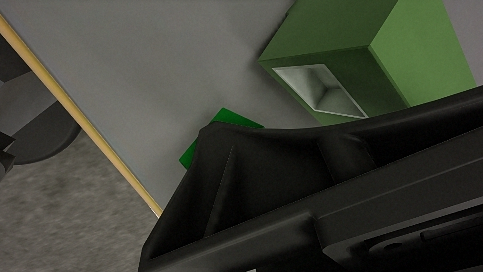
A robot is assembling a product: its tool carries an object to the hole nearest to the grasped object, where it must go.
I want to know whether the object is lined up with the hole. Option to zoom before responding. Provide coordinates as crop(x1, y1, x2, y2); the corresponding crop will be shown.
crop(180, 0, 410, 230)
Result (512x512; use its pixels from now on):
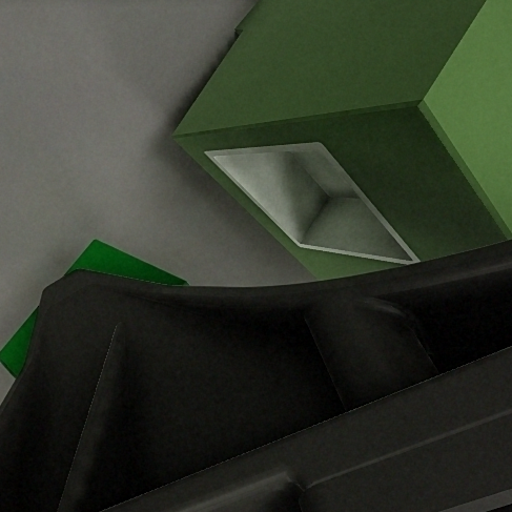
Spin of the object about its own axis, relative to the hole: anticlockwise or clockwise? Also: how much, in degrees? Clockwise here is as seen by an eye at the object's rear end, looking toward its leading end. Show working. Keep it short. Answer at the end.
Across its leading end, its midline runs from (135, 255) to (211, 340)
Matched to the hole, that would run from (126, 252) to (221, 346)
So it's rolled about 13° clockwise
Final answer: clockwise, 13°
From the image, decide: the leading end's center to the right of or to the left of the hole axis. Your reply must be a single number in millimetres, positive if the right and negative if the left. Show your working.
Leading end at (177, 302), hole at (307, 205)
Gap along the axis ≈ 37.0 mm
Pushed straight in, it lands at (254, 184)
Its miss has a component of 55.9 px to the left
Scale that way ≈ 3.98 px/mm
Offset = 55.9 / 3.98 = 14.0 mm
Final answer: -14.0
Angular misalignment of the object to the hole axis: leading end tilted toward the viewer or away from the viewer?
away
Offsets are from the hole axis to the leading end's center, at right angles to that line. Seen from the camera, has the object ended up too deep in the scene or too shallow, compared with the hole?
Too deep
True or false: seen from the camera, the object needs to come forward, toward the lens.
True
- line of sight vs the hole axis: 68°
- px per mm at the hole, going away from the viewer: 1.6
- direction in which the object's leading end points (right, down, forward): [0.62, -0.77, 0.13]
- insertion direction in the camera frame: [0.55, -0.83, 0.07]
